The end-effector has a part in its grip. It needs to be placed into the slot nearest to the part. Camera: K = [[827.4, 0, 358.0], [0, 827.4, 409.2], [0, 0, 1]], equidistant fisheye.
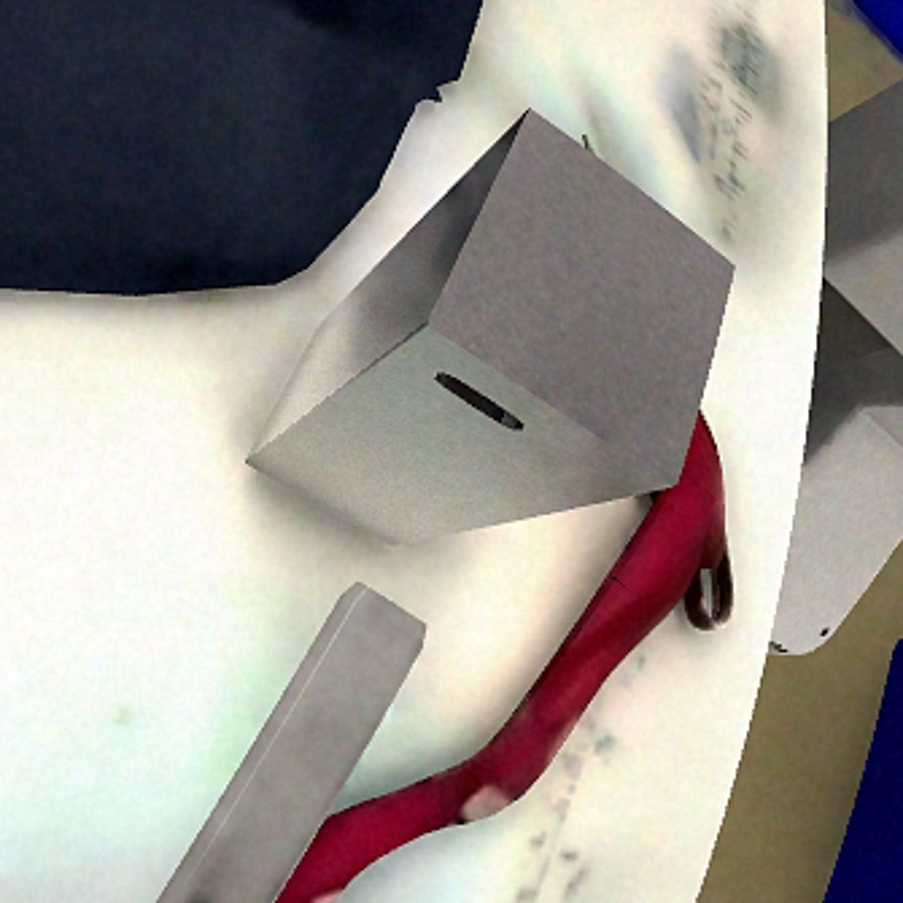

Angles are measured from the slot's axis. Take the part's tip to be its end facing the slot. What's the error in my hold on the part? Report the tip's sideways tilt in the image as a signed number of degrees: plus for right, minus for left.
5°

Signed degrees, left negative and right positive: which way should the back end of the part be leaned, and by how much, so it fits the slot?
+5°

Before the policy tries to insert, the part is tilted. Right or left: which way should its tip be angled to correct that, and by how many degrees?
Left, 5 degrees
